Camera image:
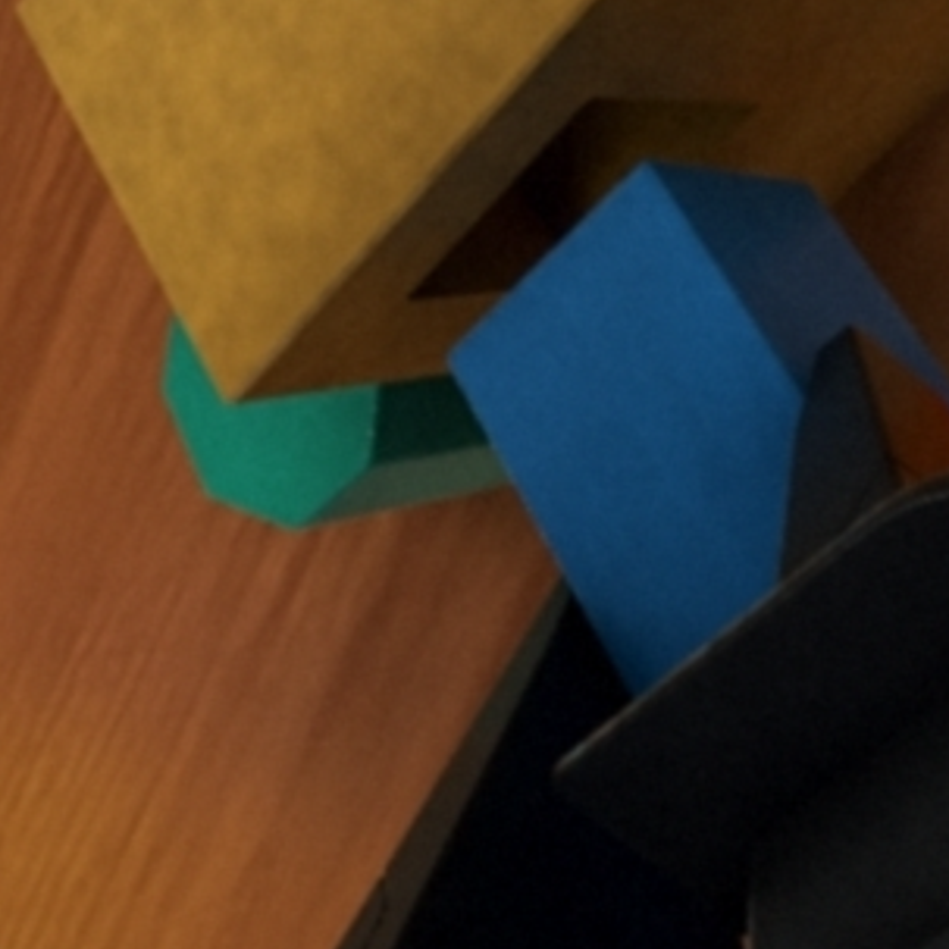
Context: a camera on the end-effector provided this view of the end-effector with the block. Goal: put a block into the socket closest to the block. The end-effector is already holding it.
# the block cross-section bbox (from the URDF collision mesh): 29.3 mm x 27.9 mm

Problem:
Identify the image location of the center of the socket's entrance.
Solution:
(588,198)

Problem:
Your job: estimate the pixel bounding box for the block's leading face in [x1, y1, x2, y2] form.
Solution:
[440, 155, 808, 355]

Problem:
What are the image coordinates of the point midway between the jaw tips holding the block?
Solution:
(743,496)

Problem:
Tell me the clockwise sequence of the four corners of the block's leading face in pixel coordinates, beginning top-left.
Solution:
(440,355), (642,155), (808,179), (621,355)

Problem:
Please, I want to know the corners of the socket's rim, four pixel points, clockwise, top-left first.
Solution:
(589,97), (762,103), (588,283), (403,301)

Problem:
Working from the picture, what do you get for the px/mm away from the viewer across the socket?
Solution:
3.7

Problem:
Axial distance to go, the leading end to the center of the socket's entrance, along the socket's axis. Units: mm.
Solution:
8.6 mm

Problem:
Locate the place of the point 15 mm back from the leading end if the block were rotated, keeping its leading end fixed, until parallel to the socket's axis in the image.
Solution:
(721,395)

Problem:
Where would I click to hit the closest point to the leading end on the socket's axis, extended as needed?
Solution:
(637,269)

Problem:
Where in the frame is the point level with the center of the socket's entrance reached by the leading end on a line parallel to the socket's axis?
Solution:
(582,193)

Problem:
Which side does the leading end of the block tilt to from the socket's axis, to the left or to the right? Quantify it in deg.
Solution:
2 deg right

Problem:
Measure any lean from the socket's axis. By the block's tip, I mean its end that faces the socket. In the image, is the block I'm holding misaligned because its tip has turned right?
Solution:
Yes

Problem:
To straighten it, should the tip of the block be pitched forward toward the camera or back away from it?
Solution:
The tip should be pitched forward toward the camera.

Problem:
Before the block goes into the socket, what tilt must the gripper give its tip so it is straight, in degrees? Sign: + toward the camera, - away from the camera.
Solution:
+3°

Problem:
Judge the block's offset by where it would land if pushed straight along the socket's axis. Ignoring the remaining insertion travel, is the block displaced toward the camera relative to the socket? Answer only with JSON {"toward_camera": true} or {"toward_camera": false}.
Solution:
{"toward_camera": true}

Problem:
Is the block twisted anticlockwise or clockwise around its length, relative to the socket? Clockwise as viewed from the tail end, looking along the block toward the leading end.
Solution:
clockwise

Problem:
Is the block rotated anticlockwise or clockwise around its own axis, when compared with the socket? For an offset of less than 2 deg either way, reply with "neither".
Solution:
clockwise

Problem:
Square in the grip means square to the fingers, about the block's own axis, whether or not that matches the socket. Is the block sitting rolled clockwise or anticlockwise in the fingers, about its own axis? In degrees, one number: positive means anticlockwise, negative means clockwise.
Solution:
-1

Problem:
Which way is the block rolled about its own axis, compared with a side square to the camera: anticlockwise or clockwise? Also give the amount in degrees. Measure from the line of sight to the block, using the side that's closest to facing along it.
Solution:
27 deg anticlockwise
